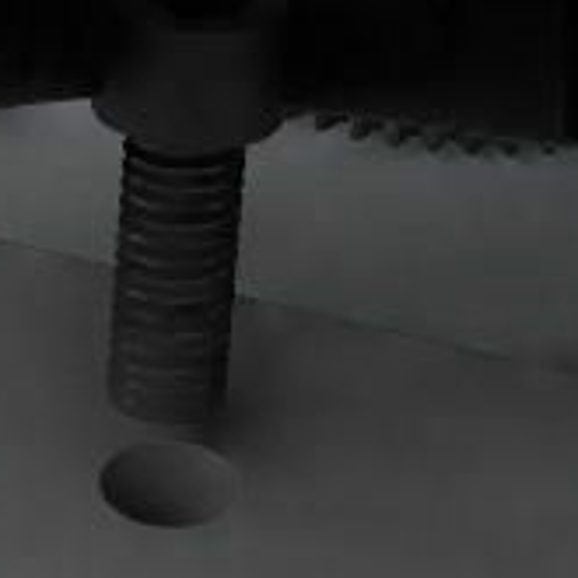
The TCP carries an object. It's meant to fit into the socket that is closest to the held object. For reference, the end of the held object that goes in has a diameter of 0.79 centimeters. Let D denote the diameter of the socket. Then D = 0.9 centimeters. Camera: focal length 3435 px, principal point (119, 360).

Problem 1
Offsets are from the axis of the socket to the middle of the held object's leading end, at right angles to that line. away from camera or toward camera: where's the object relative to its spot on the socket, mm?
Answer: away from camera, 3.4 mm
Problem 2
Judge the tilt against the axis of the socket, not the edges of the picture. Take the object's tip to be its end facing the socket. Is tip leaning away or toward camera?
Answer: toward
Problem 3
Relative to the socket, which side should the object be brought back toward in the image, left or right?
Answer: Right
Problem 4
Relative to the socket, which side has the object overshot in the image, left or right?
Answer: Left
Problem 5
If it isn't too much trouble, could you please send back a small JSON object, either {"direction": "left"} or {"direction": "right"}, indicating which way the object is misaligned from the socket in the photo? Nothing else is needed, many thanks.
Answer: {"direction": "left"}
